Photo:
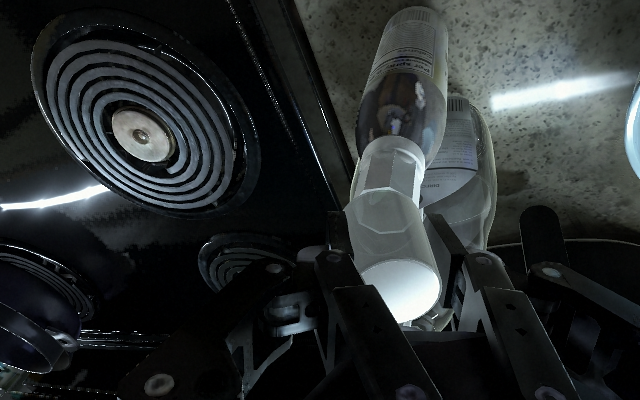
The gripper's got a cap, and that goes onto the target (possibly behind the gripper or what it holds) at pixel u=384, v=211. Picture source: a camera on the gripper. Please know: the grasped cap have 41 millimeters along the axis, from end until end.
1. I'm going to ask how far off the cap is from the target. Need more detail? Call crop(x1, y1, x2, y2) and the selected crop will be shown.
crop(280, 130, 480, 330)
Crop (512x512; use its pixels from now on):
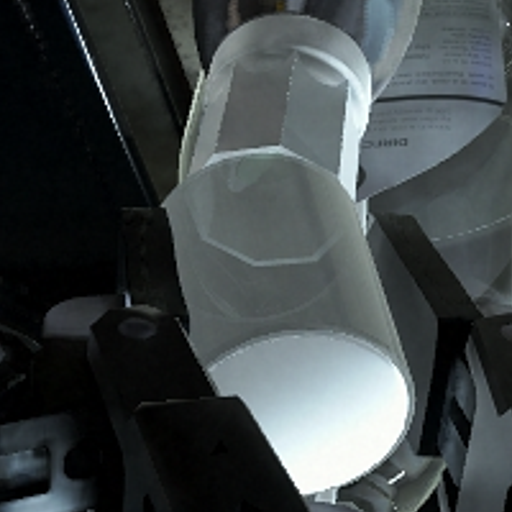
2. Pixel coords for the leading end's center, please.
(253, 242)
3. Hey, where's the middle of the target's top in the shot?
(266, 208)
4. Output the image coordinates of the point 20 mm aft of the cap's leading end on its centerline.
(272, 320)
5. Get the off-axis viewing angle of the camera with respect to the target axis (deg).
44
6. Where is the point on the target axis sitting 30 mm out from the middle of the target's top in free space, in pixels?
(244, 338)
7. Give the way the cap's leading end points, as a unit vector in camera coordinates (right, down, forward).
[-0.02, -0.55, 0.84]
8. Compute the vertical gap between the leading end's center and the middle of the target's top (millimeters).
10.0
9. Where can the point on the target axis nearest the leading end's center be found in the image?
(259, 248)
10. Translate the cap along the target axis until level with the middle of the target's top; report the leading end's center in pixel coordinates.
(261, 202)
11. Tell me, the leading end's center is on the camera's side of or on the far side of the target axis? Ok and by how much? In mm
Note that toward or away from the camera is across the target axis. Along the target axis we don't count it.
1.3 mm to the camera's side
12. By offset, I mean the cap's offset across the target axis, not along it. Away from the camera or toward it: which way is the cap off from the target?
toward
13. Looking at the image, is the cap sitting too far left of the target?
Yes
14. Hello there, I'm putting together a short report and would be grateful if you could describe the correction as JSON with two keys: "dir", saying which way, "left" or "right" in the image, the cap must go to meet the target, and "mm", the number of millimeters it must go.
{"dir": "right", "mm": 1.1}
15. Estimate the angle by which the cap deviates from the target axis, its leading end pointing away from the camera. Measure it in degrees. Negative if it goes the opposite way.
10
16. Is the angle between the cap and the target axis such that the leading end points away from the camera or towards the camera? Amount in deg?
10° away
